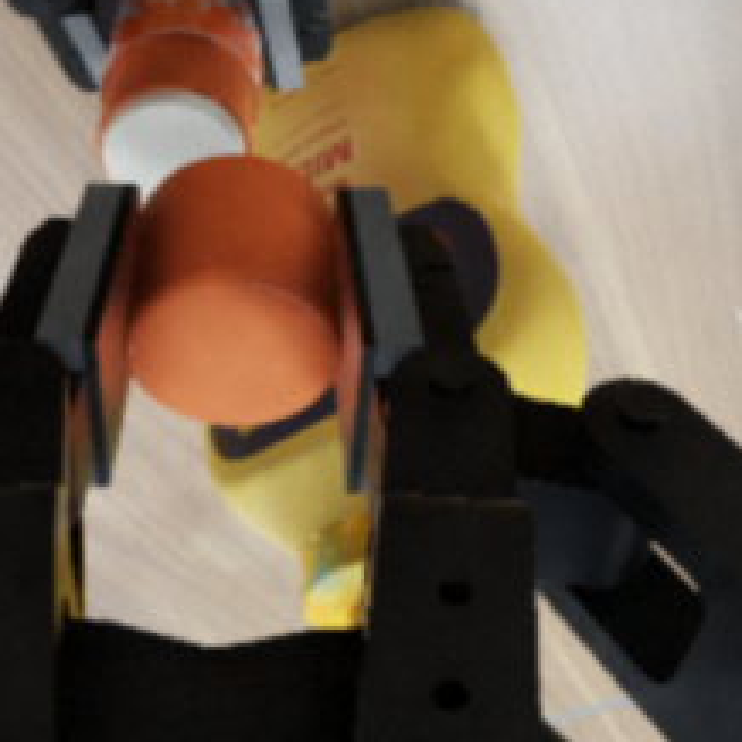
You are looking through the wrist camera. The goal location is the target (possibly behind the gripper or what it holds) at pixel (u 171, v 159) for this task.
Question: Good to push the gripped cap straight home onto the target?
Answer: Not yet. Tilt the gripped cap's rear end 3° to the far side, pivoting on its leading end. Move the gripped cap 10.7 mm left and 2.7 mm to the far side. Then slide it straight on.
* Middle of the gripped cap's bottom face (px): (236, 234)
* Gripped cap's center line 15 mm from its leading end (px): (234, 306)
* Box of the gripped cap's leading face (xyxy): [139, 153, 333, 306]
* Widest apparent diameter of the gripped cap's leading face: 194 px
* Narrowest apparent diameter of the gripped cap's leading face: 152 px
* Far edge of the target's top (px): (167, 215)
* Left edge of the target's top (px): (99, 152)
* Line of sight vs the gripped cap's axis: 38°
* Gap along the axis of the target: 19.5 mm
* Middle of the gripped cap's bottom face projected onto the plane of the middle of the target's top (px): (240, 152)
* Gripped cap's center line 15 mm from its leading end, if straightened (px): (232, 310)
